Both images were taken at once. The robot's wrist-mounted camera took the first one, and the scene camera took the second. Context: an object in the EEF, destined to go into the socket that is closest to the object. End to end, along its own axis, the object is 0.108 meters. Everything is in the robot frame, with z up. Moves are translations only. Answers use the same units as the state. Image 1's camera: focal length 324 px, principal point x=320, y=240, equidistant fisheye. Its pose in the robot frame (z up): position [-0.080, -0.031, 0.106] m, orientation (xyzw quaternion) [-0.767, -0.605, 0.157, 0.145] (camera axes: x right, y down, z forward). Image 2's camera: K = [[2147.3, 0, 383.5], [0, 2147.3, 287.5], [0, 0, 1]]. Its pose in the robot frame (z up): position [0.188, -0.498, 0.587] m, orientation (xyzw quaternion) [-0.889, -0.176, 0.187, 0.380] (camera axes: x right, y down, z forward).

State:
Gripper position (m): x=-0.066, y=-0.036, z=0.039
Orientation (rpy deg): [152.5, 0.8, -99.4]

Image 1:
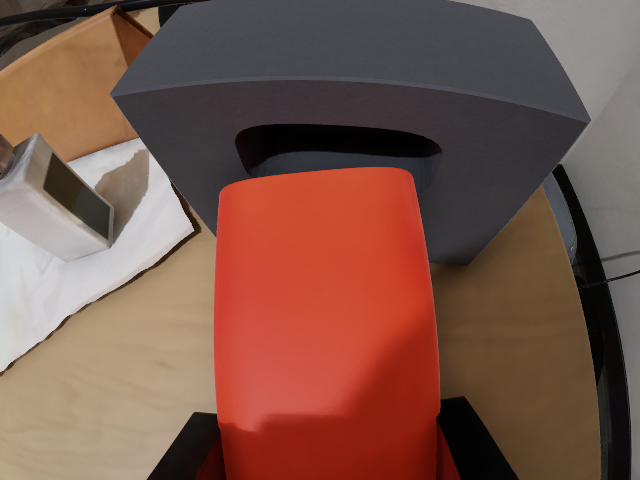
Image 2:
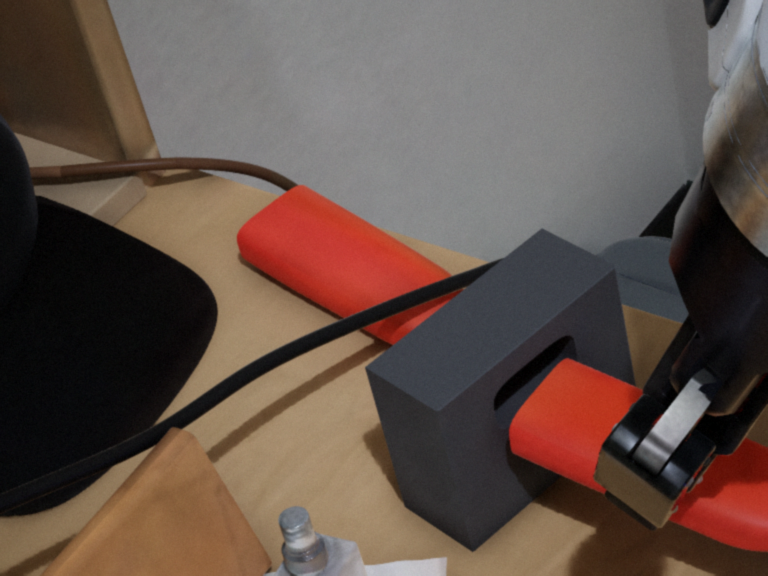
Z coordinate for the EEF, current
0.039

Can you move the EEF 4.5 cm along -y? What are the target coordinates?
x=-0.066, y=-0.081, z=0.039
